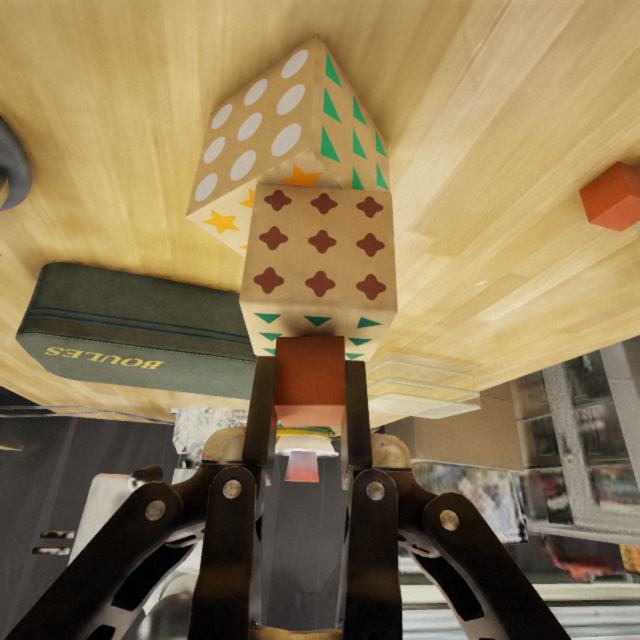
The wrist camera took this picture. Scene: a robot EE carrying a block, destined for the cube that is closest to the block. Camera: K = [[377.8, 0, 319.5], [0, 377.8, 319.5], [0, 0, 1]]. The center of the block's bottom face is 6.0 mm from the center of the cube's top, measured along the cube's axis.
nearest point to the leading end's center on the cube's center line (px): (314, 352)
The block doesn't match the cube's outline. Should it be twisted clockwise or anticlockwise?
clockwise
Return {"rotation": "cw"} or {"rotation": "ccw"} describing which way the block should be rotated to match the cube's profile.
{"rotation": "cw"}
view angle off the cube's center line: 68.3°
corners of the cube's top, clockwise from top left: (238, 303), (398, 314), (369, 363), (254, 356)
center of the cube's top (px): (315, 338)
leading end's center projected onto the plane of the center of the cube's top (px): (314, 337)
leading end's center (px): (313, 351)
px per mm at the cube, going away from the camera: 0.9
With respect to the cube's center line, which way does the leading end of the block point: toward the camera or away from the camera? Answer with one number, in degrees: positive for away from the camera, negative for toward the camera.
6.3
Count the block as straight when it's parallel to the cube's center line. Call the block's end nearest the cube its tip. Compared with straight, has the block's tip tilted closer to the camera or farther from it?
Farther from the camera.
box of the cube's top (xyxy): [238, 303, 398, 363]
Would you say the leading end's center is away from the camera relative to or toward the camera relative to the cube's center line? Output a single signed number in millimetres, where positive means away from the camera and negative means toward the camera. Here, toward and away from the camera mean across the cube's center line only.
-1.4
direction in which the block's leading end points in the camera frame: [0.02, -0.86, 0.51]
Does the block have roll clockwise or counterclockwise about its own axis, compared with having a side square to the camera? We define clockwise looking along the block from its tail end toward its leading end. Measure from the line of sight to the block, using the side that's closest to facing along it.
counterclockwise
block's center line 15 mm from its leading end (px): (312, 388)
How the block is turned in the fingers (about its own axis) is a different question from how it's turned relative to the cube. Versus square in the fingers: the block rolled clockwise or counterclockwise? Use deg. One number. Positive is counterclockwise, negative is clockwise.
6.2
